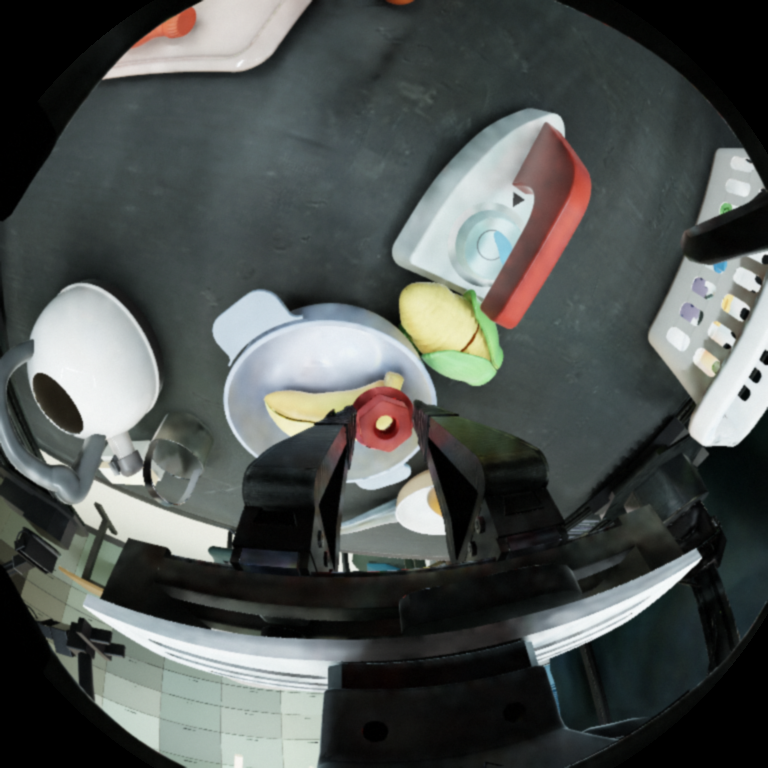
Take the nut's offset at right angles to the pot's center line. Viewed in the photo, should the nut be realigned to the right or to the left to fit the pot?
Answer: Left

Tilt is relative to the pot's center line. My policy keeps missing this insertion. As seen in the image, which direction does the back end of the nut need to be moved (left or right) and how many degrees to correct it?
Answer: Left, 4 degrees

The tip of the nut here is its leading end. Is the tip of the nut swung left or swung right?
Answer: It's swung left.

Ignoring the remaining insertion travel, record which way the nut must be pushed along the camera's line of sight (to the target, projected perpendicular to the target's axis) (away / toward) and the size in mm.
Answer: Away, 7.7 mm

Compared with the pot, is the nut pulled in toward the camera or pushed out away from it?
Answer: Pulled in

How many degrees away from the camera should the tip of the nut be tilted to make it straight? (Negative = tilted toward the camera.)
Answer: -23°
